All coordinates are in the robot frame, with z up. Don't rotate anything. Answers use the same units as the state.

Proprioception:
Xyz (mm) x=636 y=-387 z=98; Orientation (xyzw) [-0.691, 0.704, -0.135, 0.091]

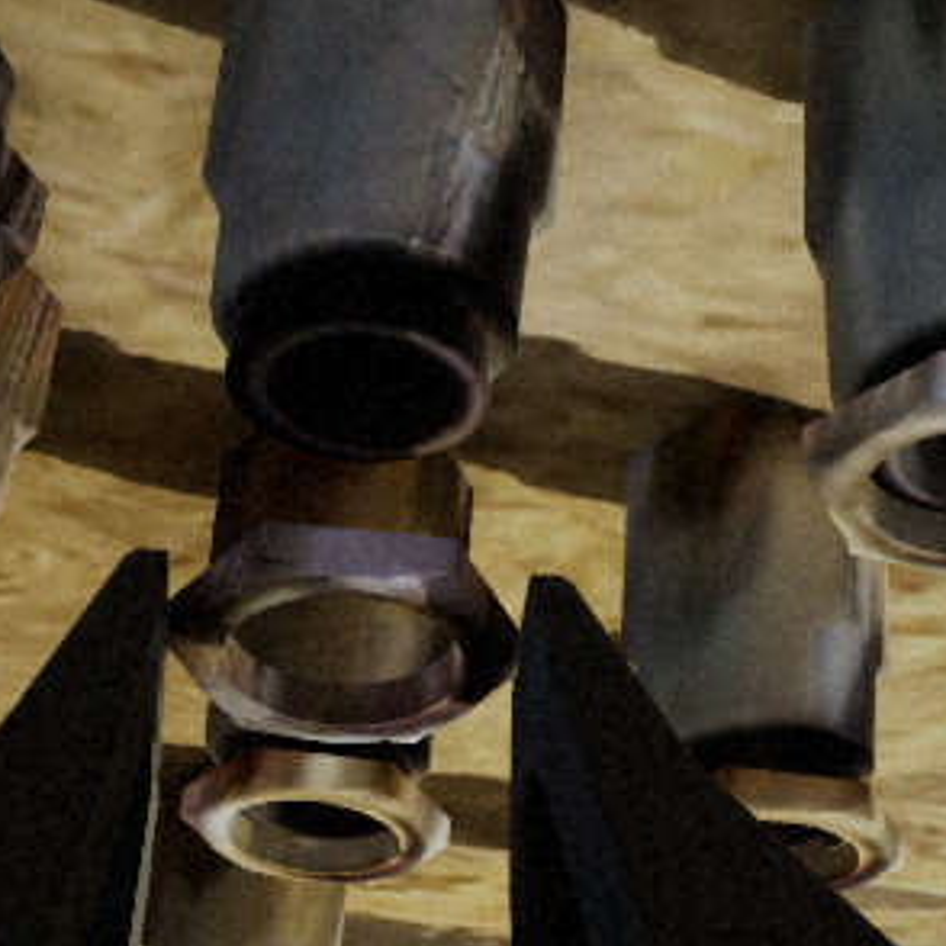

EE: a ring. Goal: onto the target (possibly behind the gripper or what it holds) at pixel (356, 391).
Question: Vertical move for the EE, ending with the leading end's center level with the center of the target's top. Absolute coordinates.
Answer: x=636 y=-387 z=83
